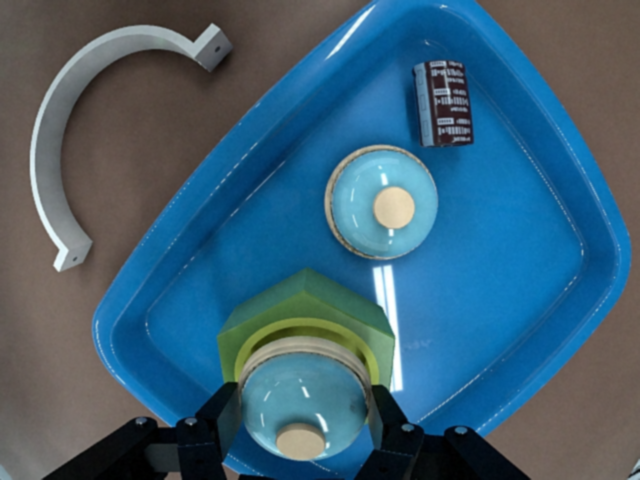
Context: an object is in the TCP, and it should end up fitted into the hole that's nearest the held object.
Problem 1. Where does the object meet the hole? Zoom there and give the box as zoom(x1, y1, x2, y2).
zoom(230, 220, 480, 470)
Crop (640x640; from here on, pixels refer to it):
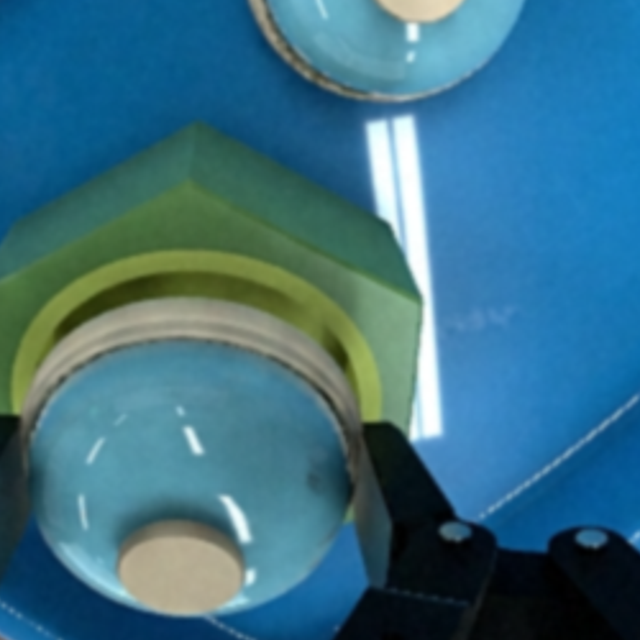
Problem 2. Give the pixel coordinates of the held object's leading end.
(192,438)
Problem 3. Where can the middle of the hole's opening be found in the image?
(194,415)
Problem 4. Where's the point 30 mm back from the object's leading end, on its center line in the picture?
(183,541)
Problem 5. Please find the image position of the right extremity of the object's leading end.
(358,447)
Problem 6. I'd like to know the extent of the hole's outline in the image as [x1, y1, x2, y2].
[32, 270, 360, 530]
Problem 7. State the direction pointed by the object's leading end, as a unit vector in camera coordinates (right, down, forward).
[0.01, -0.19, 0.98]
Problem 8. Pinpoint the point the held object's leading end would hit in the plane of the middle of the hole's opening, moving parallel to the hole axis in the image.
(195,399)
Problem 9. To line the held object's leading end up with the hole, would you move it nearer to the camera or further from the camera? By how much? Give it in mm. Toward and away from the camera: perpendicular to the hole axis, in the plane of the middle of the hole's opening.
Further, 4.5 mm
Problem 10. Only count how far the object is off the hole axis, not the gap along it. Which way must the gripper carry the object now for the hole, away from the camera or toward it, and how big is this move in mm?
Away from the camera, 4.5 mm.
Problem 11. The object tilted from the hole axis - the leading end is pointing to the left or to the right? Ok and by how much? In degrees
0°
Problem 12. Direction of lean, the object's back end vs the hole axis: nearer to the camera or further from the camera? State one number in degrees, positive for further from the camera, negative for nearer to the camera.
0
